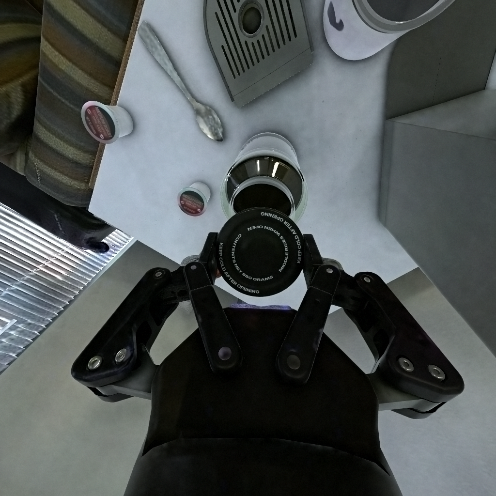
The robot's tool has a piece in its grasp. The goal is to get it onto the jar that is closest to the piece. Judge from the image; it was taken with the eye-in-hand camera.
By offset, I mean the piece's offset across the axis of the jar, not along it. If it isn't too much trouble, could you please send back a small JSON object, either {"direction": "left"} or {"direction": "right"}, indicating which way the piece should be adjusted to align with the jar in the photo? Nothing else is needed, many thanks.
{"direction": "left"}

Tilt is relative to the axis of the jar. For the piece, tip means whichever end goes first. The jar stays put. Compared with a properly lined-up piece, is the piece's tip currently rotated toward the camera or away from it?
The tip is rotated 27.4° away from the camera.

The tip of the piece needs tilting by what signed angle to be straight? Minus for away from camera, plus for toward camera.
+27.4°

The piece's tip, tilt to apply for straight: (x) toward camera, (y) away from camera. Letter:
x

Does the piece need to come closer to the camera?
Yes.

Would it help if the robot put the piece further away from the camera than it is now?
No

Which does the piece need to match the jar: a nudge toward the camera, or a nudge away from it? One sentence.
It needs a nudge toward the camera.
